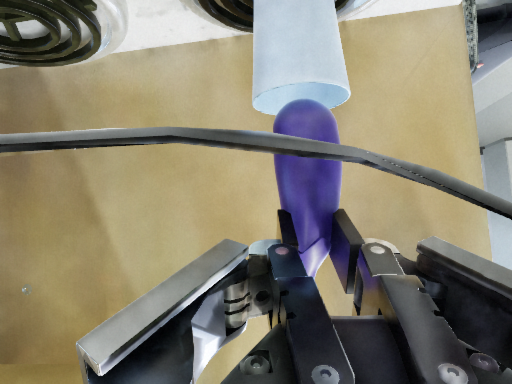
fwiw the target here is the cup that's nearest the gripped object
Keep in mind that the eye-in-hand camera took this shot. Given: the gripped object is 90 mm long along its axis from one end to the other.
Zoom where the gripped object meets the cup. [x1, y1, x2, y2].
[180, 0, 490, 310]
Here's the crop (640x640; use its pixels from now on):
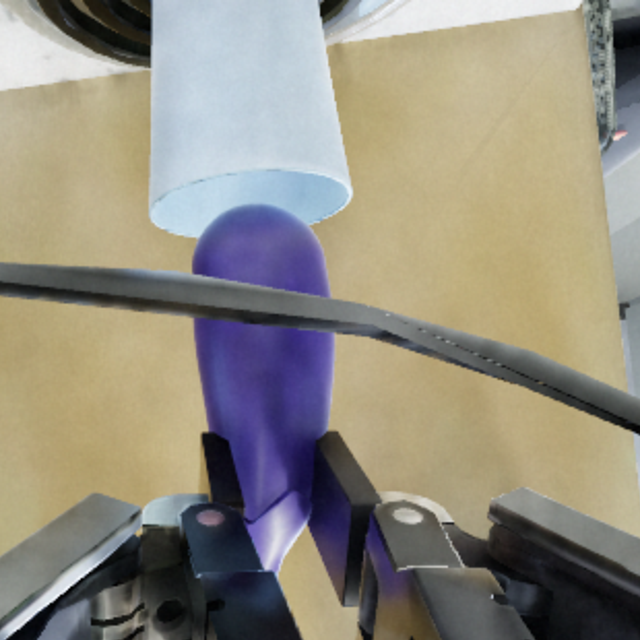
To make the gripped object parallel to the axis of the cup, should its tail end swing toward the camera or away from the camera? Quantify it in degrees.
toward, 3 degrees
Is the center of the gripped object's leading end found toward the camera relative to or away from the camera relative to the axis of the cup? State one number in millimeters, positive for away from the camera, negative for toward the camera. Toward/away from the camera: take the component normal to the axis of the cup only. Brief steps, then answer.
Leading end at [251, 204], cup at [249, 208]
Gap along the axis ≈ 2.6 mm
Pushed straight in, it lands at [251, 193]
Its miss has a component of 14.4 px toward the camera
Scale that way ≈ 1.42 px/mm
Offset = 14.4 / 1.42 = 10.1 mm
Final answer: -10.1
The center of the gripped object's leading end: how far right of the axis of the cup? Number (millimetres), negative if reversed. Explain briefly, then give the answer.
Leading end at [251, 204], cup at [249, 208]
Gap along the axis ≈ 2.6 mm
Pushed straight in, it lands at [251, 193]
Its miss has a component of 3.0 px right
Scale that way ≈ 4.3 px/mm
Offset = 3.0 / 4.3 = 0.7 mm
Final answer: 0.7
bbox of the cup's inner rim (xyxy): [154, 172, 348, 237]
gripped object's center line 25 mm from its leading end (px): [259, 313]
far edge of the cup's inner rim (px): [251, 236]
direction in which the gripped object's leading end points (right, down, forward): [-0.07, -1.00, 0.03]
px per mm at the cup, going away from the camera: 1.3
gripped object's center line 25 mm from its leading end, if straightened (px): [260, 312]
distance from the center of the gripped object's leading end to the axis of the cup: 10.2 mm
